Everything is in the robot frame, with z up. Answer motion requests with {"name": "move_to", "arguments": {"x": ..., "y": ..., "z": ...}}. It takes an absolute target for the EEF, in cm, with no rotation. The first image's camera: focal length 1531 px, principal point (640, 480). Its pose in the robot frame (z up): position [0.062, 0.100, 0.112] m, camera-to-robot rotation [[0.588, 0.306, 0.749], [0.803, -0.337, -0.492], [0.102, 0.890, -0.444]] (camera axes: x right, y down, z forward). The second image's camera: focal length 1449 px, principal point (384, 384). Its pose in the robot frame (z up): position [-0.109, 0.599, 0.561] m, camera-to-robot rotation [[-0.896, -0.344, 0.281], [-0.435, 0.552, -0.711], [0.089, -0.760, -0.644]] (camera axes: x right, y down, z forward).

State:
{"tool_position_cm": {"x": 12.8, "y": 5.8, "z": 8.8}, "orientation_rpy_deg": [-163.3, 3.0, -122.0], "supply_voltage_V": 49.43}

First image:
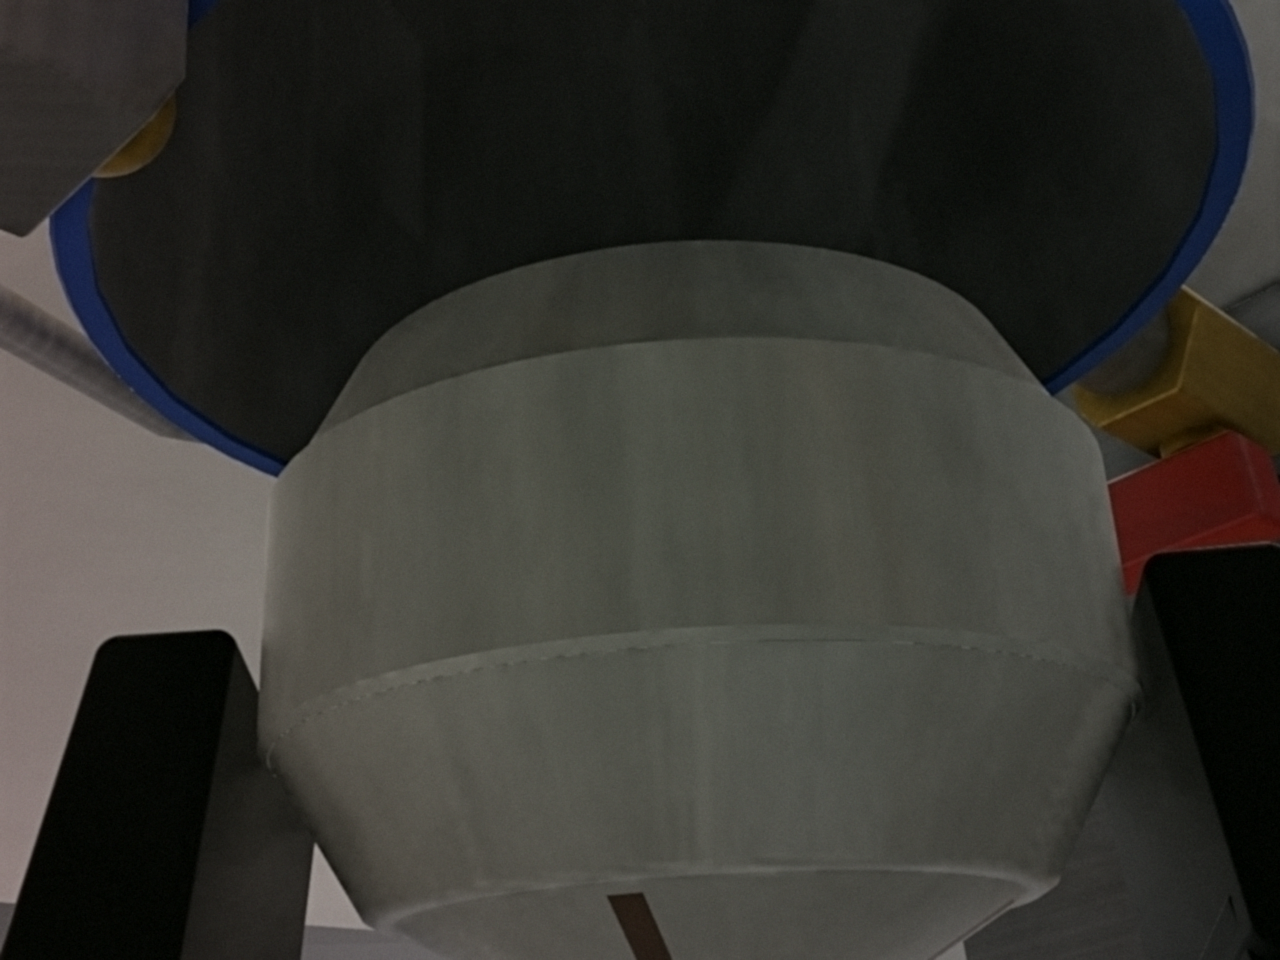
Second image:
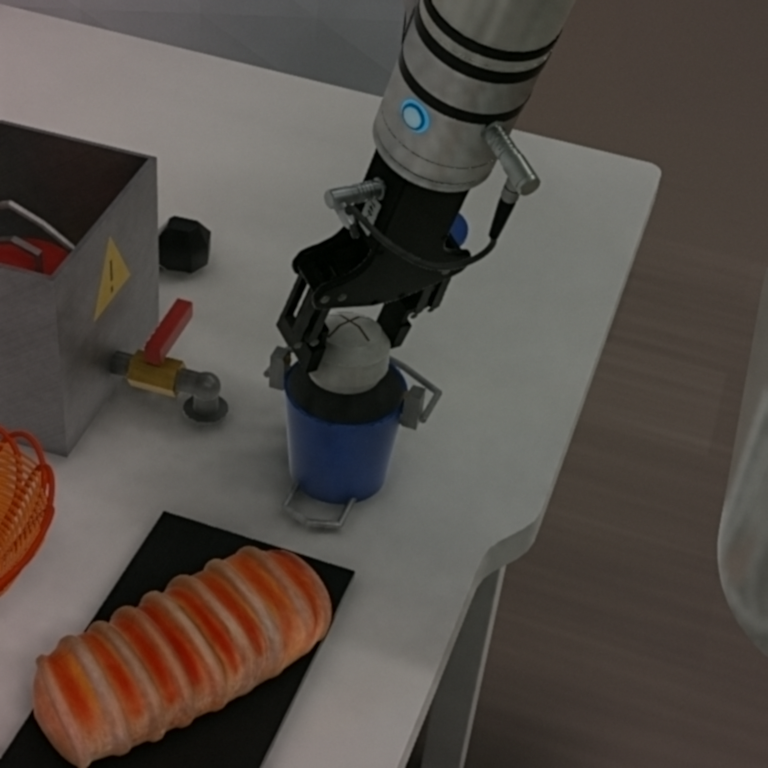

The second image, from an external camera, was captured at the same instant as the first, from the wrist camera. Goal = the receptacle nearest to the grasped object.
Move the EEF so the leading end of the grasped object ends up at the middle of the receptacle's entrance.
{"name": "move_to", "arguments": {"x": 12.6, "y": 5.9, "z": 8.2}}
